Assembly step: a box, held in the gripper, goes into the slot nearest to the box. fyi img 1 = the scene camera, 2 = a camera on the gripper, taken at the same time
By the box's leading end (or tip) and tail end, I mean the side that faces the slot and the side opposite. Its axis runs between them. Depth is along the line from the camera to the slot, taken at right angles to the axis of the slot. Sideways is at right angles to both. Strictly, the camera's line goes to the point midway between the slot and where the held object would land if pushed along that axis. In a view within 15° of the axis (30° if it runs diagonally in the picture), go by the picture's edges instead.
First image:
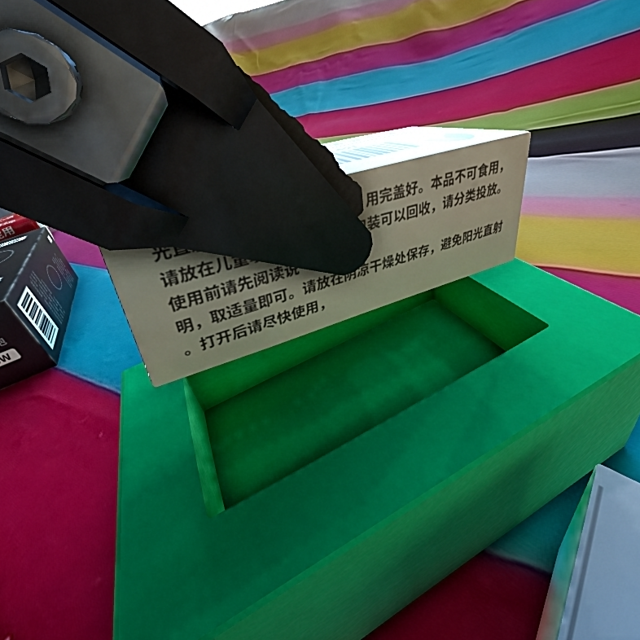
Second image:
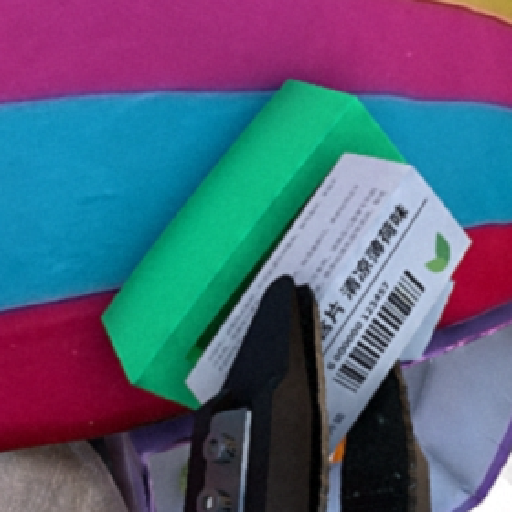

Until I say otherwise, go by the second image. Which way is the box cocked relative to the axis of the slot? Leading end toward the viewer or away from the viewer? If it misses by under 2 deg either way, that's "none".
Away
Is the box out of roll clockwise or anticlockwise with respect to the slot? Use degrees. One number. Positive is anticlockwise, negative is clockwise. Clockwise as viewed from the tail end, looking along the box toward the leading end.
-0.8
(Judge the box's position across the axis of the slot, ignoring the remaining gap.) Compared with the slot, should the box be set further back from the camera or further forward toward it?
Further back
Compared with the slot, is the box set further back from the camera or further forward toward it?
Further forward
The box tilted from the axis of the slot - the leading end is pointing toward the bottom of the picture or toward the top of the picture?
Down
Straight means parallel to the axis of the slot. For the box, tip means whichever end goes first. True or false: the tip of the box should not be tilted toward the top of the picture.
False
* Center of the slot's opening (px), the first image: (353, 349)
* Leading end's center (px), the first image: (323, 279)
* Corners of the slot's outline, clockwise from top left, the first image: (180, 370), (433, 255), (552, 325), (206, 522)
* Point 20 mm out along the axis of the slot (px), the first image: (340, 277)
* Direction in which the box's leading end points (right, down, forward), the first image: [0.14, 0.91, 0.40]
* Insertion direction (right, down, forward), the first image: [0.21, 0.84, 0.50]
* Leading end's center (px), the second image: (304, 294)
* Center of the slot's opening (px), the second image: (296, 284)
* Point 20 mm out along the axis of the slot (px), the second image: (333, 315)
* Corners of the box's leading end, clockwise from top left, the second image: (343, 150), (406, 220), (269, 422), (182, 381)
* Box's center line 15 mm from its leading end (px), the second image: (336, 314)
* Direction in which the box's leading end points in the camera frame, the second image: [-0.58, -0.27, 0.77]
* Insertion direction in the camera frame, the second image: [-0.56, -0.40, 0.72]
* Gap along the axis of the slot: 15 mm
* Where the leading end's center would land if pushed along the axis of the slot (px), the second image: (277, 272)
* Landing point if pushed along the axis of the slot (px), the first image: (333, 326)
